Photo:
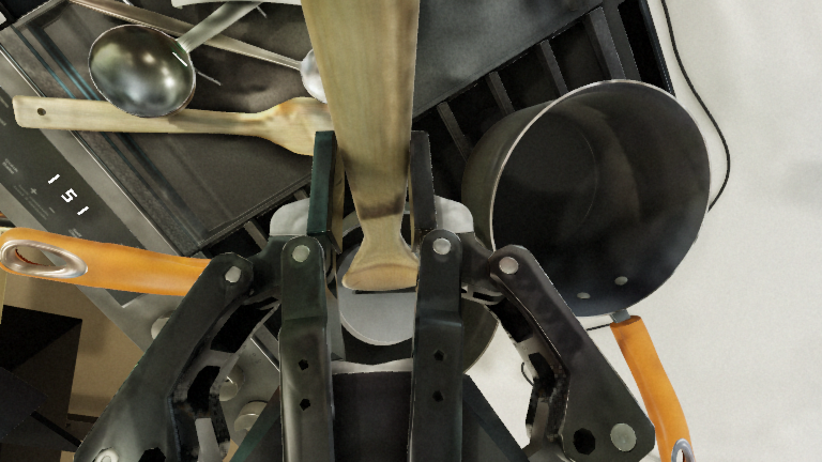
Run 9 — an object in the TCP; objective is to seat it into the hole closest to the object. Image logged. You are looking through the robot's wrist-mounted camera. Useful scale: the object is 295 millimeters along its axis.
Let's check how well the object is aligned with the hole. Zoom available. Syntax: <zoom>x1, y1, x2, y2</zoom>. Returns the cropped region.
<zoom>280, 90, 570, 380</zoom>
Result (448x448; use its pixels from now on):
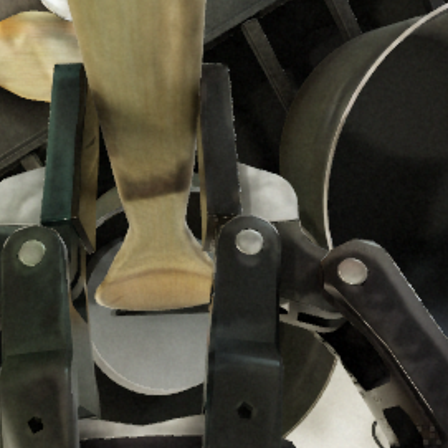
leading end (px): x=164, y=305
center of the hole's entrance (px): x=166, y=306
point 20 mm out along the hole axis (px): x=173, y=298
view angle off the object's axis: 13 degrees
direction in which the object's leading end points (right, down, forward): [-0.04, 0.37, 0.93]
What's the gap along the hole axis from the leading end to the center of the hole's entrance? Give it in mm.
Unclear from this far: probably 0 to 30 mm. A closer look would settle it.
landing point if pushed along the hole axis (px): x=160, y=310
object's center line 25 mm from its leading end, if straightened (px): x=172, y=295
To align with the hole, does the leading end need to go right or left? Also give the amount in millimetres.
3.6 mm right
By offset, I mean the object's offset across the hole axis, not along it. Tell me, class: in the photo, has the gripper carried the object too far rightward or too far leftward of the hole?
It has carried it too far leftward.
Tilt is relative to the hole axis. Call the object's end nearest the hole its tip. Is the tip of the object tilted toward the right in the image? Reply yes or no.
yes
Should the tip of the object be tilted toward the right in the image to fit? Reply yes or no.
no
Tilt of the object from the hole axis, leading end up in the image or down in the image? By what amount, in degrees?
1 degree down
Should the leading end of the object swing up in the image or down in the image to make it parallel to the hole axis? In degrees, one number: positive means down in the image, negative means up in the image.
-1
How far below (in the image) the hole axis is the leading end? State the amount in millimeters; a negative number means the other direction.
+2.6
